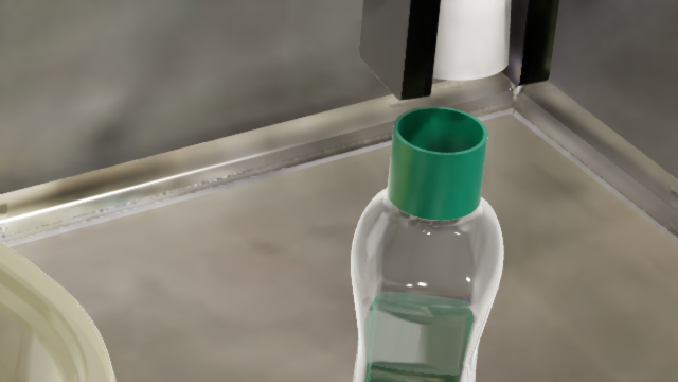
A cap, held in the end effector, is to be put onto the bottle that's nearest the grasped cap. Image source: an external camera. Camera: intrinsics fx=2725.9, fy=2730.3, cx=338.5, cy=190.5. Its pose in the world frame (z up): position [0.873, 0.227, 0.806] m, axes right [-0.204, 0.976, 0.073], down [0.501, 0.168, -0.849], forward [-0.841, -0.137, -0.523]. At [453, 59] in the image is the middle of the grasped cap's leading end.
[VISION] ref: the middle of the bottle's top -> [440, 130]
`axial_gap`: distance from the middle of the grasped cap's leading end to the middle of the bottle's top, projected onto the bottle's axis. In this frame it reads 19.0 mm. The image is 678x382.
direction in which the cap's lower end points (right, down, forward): [-0.02, 0.91, 0.42]

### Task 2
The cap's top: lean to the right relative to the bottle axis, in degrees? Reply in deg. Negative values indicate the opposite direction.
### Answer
-4

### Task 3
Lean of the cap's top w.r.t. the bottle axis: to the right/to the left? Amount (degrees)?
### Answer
left, 4°
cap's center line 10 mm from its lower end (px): [455, 14]

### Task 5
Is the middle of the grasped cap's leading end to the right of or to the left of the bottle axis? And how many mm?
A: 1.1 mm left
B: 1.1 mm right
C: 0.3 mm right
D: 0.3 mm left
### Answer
B

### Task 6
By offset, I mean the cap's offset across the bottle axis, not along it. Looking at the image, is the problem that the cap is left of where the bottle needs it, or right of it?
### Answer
It's right of it.
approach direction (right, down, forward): [-0.07, 0.85, 0.52]

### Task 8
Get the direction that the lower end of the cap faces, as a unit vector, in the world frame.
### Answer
[0.10, 0.08, -0.99]

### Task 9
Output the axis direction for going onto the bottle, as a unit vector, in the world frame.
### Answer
[0.00, 0.00, -1.00]

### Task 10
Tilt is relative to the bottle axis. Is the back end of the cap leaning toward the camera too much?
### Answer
No

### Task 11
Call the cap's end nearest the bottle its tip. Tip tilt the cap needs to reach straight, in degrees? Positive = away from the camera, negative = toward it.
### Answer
+6°

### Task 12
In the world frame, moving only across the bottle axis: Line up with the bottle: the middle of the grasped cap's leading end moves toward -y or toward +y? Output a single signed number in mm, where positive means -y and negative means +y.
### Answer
+1.5

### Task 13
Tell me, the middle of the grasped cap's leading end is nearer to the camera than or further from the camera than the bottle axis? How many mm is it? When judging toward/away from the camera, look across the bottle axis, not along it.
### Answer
nearer, 3.1 mm
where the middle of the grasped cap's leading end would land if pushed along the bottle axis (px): [445, 138]
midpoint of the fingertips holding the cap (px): [451, 66]
